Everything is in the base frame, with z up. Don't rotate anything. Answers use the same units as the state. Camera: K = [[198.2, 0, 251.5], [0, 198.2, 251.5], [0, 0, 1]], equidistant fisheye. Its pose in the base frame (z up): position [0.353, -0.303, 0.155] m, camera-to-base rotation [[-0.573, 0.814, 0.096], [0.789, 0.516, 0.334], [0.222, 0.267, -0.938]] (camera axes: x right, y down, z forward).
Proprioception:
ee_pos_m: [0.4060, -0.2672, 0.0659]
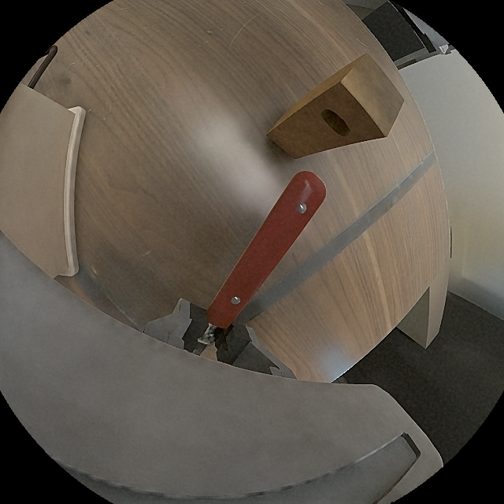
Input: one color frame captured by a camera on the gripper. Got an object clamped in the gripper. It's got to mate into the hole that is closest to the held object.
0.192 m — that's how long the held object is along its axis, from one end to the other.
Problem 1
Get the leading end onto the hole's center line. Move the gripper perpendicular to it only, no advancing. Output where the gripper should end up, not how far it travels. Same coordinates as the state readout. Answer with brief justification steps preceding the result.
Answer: Now at [0.4060, -0.2672, 0.0659]
Move by [0.0000, -0.0060, -0.0042]
x: 0.4060 + 0.0000 = 0.4060
y: -0.2672 - 0.0060 = -0.2732
z: 0.0659 - 0.0042 = 0.0617
Answer: [0.4060, -0.2732, 0.0617]
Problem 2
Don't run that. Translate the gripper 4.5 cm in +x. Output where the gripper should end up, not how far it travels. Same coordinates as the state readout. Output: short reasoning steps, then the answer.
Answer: Now at [0.4060, -0.2672, 0.0659]
Move by [0.0450, 0.0000, 0.0000]
x: 0.4060 + 0.0450 = 0.4510
y: -0.2672 + 0.0000 = -0.2672
z: 0.0659 + 0.0000 = 0.0659
Answer: [0.4510, -0.2672, 0.0659]
